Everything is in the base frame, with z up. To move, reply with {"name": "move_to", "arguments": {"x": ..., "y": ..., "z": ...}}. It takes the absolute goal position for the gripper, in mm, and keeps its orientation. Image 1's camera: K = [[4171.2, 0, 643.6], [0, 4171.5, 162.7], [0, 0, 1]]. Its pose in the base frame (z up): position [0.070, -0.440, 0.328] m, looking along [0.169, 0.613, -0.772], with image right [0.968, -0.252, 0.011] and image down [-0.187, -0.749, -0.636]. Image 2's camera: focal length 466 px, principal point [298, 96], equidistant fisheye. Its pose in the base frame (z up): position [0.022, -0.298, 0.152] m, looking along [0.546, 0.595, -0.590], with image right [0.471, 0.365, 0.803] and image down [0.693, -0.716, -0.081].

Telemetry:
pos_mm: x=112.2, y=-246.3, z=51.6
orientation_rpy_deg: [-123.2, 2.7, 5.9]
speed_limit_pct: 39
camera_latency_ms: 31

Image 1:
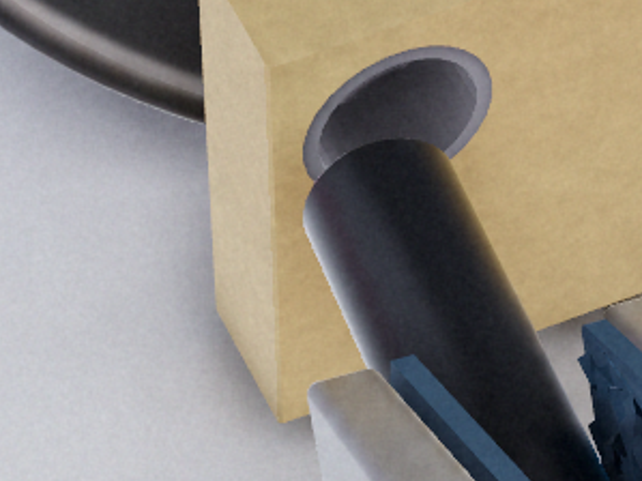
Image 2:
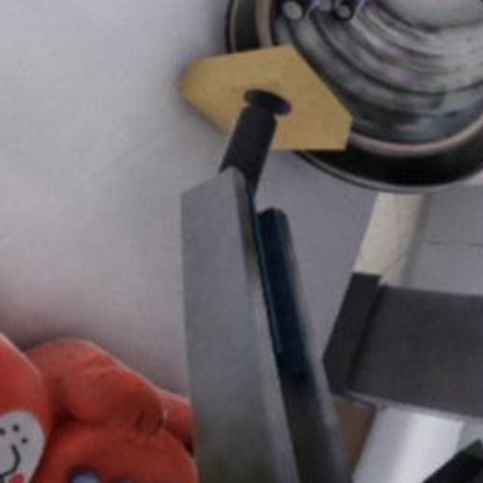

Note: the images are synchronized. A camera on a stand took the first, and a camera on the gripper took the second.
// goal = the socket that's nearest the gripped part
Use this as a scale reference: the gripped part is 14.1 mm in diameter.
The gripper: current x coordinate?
112.2 mm

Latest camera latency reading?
31 ms
